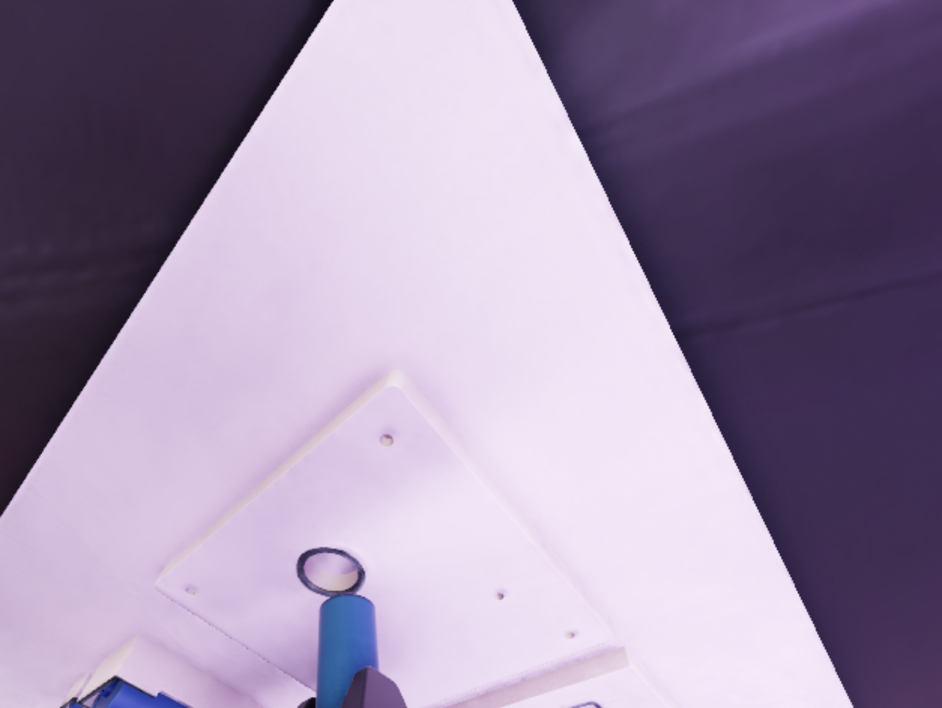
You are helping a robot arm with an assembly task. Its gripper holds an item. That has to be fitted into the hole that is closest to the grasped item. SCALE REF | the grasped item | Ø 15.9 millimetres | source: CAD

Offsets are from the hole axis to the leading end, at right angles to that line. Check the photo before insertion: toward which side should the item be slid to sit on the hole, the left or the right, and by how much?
The left, 7.4 mm

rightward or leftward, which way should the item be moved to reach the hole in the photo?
leftward

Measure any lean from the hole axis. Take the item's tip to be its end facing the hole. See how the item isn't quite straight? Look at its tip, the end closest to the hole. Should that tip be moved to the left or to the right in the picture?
Right

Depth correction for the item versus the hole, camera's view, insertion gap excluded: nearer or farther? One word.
farther

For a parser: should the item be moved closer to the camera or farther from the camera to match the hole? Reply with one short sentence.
It should be moved farther from the camera.
